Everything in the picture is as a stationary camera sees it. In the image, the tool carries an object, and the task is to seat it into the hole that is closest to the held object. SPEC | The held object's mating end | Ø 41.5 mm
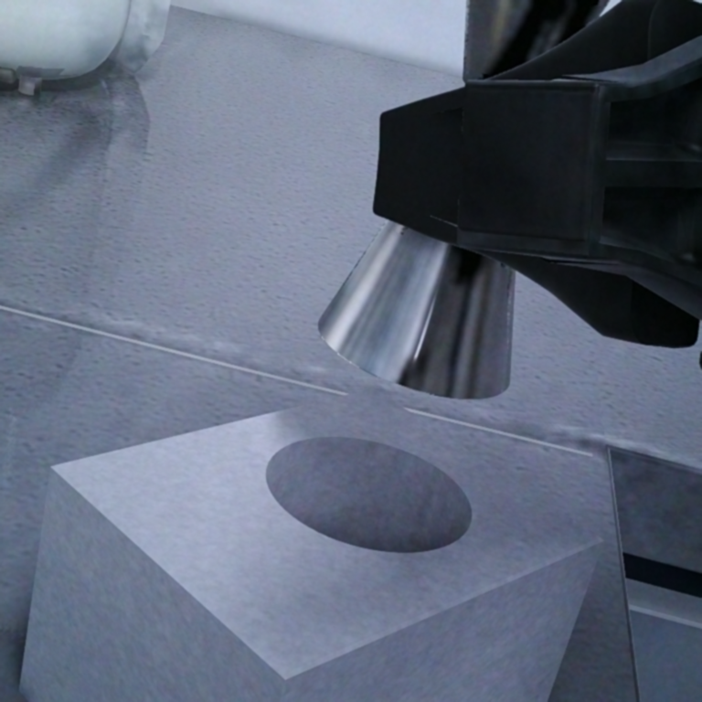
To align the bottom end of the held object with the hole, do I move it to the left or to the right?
left
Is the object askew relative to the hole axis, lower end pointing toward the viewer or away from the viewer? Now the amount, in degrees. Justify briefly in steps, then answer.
If it were straight, the object would be seen about 67° from end-on
It's seen about 70° from end-on
Its back end leans 70 - 67 = 3° away from the viewer, so its lower end points toward the viewer
So: 3 deg toward
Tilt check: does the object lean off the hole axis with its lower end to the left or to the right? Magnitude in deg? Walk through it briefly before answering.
Lower end at (413, 351)
50 mm back along its center line: (491, 121)
If it were straight, that would be at (475, 119)
The difference has a component of 16.2 px to the right
At about 5.22 px/mm, that's 16.2 / 5.22 = 3.1 mm
Its back end leans asin(3.1 / 50) = 4° that way, so its lower end points to the left
So: 4 deg left
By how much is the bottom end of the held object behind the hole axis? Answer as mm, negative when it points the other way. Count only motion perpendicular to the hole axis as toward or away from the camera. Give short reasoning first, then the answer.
Lower end at (413, 351), hole at (369, 490)
Gap along the axis ≈ 28.3 mm
Pushed straight in, it lands at (383, 468)
Its miss has a component of 25.3 px away from the viewer
Scale that way ≈ 2.32 px/mm
Offset = 25.3 / 2.32 = 10.9 mm
So: 10.9
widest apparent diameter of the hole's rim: 212 px
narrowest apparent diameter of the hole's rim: 105 px
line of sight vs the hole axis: 60 deg
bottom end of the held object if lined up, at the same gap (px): (400, 370)
